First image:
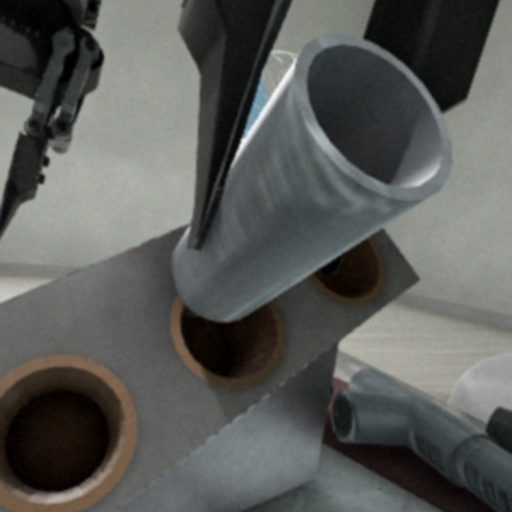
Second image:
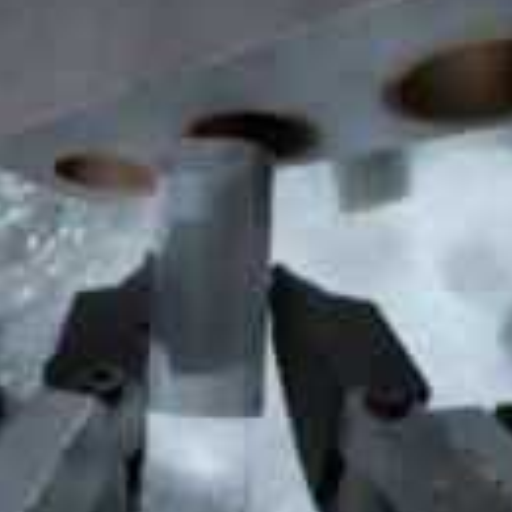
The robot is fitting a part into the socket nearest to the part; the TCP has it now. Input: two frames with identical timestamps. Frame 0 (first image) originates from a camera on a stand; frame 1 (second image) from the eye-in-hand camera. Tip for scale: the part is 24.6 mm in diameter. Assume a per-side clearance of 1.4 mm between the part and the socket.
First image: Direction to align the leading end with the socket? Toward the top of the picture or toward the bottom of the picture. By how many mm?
10.0 mm down

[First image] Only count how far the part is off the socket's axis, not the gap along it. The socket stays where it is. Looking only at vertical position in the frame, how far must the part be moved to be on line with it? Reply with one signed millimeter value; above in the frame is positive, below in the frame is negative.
-10.0 mm
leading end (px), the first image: (218, 274)
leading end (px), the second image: (216, 159)

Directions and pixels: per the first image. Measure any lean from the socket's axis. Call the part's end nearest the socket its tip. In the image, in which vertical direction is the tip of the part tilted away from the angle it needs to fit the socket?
Up

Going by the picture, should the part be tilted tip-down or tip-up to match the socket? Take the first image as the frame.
tip-down
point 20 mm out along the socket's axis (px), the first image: (265, 298)
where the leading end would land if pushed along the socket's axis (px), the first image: (206, 288)

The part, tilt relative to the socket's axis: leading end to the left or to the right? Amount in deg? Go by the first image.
1.3° left
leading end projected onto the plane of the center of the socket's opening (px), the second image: (219, 118)
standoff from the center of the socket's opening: 8.9 mm
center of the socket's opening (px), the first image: (230, 326)
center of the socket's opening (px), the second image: (248, 139)
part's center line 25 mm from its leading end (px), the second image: (211, 277)

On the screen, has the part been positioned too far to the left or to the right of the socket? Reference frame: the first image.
It has been positioned too far to the left.

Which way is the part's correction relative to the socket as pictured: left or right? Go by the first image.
Right
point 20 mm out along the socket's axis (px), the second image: (242, 225)
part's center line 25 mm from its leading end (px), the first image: (268, 224)

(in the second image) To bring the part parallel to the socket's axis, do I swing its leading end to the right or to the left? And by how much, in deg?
1.3° right
